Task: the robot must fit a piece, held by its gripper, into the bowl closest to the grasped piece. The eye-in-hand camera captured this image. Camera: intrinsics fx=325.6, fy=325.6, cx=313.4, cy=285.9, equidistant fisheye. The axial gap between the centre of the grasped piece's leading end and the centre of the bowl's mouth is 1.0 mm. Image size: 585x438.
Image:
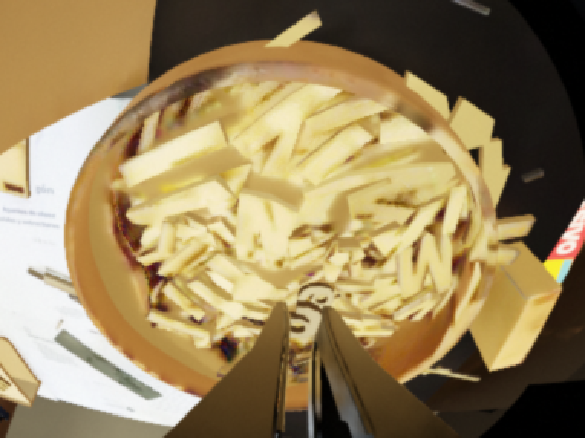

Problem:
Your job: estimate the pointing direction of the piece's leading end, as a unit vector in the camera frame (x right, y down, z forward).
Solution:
[-0.02, -0.69, 0.72]

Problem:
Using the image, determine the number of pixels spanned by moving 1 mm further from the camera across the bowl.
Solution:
2.0

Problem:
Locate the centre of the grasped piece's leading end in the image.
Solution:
(302, 318)

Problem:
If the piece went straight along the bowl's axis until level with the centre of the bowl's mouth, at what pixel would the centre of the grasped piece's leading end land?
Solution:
(302, 315)

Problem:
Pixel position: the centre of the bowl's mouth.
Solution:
(277, 314)

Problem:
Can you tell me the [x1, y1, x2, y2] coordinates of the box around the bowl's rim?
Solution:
[73, 82, 488, 407]

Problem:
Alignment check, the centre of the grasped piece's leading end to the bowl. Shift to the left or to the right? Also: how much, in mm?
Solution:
left, 8 mm

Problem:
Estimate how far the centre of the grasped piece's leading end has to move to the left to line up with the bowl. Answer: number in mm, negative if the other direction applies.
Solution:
+8

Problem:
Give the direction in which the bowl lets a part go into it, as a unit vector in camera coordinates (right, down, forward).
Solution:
[-0.05, -0.68, 0.73]

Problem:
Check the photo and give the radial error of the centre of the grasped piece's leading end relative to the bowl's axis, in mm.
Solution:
8 mm
